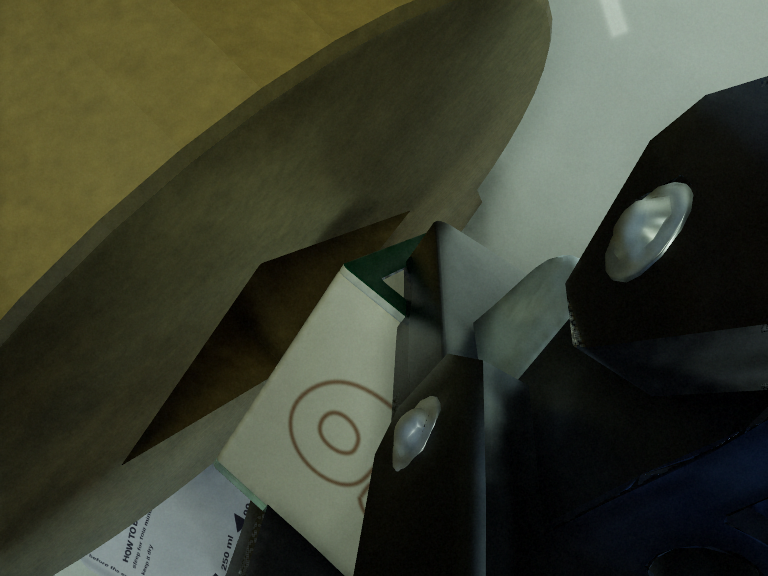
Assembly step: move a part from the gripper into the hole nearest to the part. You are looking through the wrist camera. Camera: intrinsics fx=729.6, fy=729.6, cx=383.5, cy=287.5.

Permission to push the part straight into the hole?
Not yet. Swing the part's tail end 6 deg to the left, pivoting on its leading end. Twist it 7 deg anticlockwise, as seen from its tail end. Shift the part 4.1 mm to the left and 2.9 mm toward the viewer. Then slide it straight in.
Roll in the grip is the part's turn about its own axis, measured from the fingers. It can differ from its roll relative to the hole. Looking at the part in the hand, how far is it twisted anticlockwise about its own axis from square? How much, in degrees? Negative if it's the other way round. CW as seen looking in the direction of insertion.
-1
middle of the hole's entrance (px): (275, 329)
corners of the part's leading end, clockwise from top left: (341, 263), (429, 230), (321, 385), (209, 464)
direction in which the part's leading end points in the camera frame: [-0.77, -0.62, 0.18]
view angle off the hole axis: 77 deg
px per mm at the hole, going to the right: 8.1
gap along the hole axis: 4.9 mm
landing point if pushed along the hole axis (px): (303, 310)
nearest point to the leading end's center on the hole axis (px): (302, 357)
